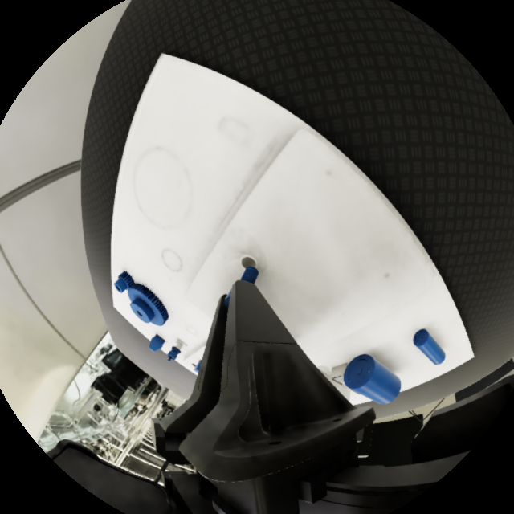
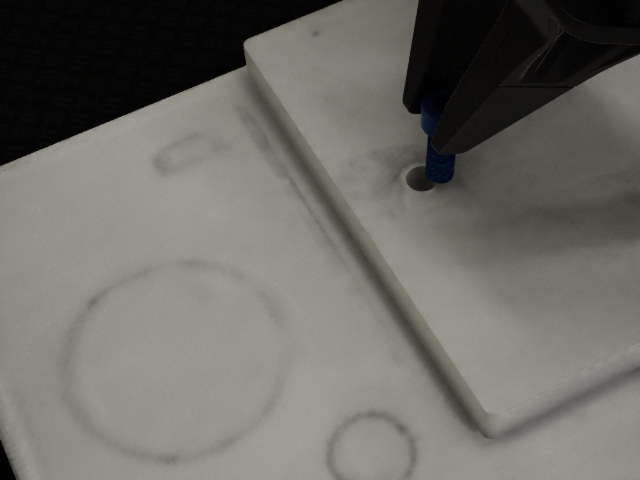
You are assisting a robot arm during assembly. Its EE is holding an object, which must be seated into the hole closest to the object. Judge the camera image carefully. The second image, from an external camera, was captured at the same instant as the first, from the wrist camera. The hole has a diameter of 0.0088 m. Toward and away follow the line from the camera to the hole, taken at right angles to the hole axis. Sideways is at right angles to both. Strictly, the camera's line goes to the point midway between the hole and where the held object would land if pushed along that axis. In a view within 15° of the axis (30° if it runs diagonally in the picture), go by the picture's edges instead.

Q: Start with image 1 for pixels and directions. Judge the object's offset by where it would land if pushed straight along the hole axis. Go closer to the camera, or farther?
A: Closer.
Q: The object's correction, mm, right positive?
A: -4 mm
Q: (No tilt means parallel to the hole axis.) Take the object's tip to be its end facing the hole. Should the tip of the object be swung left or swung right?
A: It should be swung right.
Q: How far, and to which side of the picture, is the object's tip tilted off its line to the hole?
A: 4.7° to the left
